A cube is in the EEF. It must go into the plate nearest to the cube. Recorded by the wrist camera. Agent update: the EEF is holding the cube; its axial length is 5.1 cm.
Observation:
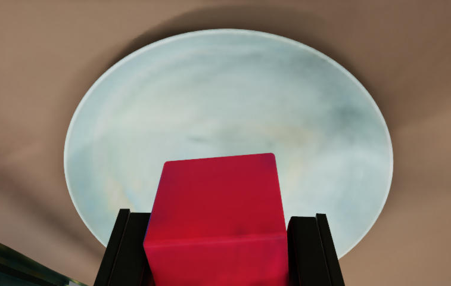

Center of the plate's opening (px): [227, 190]
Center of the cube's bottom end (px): [224, 197]
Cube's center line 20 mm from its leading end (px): [223, 227]
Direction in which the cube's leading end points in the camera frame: [0.02, -0.53, 0.85]
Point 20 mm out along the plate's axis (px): [226, 214]
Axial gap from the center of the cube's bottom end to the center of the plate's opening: 30.0 mm
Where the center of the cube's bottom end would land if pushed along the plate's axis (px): [225, 161]
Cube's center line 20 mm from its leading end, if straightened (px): [223, 228]
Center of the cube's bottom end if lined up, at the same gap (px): [226, 228]

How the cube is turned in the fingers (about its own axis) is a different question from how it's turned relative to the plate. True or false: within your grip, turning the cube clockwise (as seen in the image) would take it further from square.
False

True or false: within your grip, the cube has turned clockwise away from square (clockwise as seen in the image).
False

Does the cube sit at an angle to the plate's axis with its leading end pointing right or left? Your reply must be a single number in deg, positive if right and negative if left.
0

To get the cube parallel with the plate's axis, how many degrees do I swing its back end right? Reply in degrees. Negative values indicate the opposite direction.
0

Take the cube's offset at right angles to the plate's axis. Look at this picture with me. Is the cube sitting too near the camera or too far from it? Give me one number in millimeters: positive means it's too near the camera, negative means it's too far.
+20.3 mm
